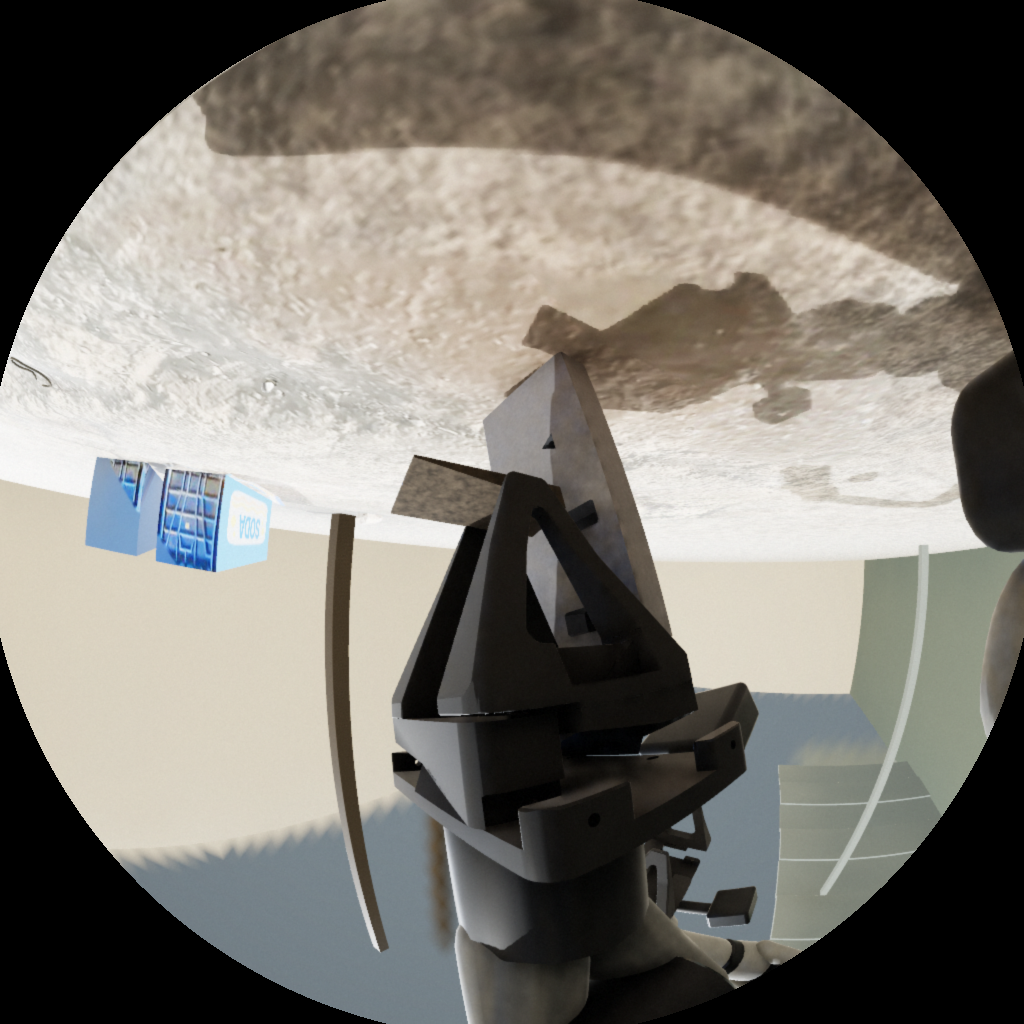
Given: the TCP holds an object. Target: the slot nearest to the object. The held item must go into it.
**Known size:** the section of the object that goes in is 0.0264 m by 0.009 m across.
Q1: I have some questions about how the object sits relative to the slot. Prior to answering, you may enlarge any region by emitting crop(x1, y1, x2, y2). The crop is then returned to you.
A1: crop(370, 380, 640, 650)
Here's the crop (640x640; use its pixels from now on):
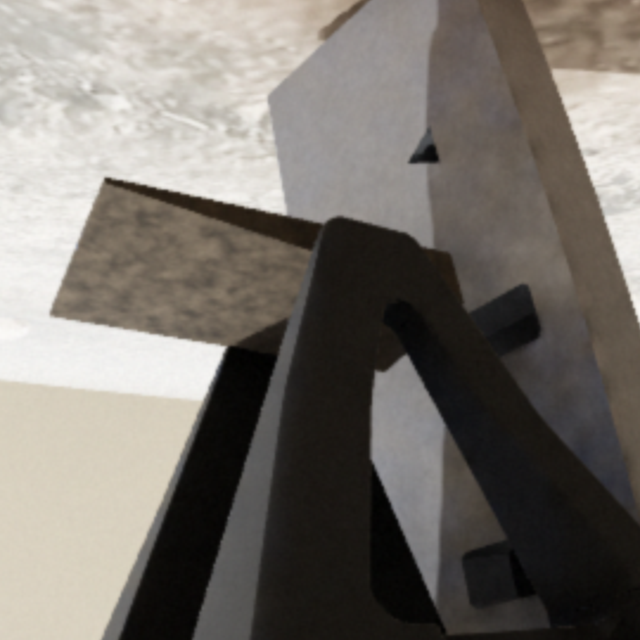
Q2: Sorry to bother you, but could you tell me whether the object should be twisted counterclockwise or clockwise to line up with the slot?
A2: Clockwise
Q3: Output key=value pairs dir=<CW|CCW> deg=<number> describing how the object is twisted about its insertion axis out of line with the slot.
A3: dir=CCW deg=3.6
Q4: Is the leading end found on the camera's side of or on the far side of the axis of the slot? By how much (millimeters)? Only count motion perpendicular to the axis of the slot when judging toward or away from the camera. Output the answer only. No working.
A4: 0.5 mm to the far side
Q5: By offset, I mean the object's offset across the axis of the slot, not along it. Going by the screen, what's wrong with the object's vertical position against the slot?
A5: It's high
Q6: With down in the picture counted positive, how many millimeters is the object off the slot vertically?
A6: -2.3 mm
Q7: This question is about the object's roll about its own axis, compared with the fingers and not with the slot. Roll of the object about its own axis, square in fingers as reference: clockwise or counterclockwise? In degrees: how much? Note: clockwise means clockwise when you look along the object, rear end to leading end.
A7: 0.2 degrees clockwise
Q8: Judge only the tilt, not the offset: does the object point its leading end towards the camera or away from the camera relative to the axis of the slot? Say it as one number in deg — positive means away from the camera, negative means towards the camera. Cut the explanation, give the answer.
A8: -13.0
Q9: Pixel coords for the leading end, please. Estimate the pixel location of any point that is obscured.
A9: (418, 315)
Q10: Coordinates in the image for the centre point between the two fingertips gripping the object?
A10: (317, 282)
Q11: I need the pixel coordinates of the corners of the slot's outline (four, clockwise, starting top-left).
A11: (414, 343), (527, 280), (543, 336), (425, 394)
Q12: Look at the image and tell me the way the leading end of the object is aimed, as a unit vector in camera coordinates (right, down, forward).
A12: [0.88, 0.15, 0.46]
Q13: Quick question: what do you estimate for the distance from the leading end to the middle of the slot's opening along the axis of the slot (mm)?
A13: 14.5
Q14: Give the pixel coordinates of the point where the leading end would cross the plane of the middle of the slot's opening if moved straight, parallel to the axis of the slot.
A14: (474, 326)
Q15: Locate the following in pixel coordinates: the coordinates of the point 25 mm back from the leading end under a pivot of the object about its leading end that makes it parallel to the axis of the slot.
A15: (298, 293)
